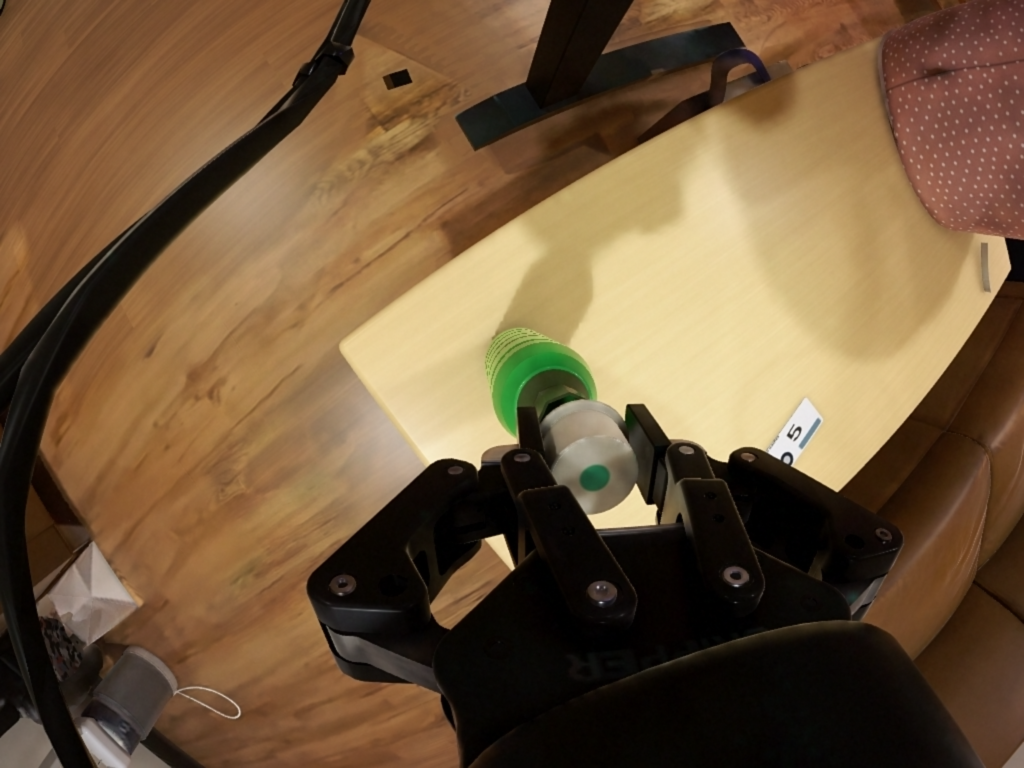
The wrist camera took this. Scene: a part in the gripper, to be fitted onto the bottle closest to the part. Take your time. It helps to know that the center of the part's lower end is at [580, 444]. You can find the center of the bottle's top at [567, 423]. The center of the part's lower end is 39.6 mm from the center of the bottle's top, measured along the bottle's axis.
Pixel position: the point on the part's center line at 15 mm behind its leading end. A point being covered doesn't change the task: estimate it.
[589, 465]
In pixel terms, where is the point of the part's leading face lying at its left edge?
[531, 445]
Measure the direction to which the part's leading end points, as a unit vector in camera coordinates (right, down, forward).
[-0.06, -0.34, 0.94]
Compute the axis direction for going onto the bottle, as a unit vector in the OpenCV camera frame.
[-0.10, -0.18, 0.98]
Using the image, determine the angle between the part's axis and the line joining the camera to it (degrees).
30
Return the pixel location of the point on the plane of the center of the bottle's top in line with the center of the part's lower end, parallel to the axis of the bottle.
[559, 417]
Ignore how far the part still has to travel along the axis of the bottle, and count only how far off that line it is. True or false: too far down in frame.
False
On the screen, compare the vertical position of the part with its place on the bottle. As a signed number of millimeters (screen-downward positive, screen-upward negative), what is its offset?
-3.1 mm
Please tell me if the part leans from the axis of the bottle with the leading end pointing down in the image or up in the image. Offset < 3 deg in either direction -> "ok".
up
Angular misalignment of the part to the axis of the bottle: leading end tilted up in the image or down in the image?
up
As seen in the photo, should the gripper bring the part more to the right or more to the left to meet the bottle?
It should bring it more to the right.
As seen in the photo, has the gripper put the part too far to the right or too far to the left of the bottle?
It has put it too far to the left.
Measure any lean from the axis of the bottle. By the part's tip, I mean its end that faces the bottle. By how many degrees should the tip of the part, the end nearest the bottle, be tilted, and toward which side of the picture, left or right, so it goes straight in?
2° to the left
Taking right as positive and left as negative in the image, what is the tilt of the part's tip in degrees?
2°
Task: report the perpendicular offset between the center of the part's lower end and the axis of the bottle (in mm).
5.1
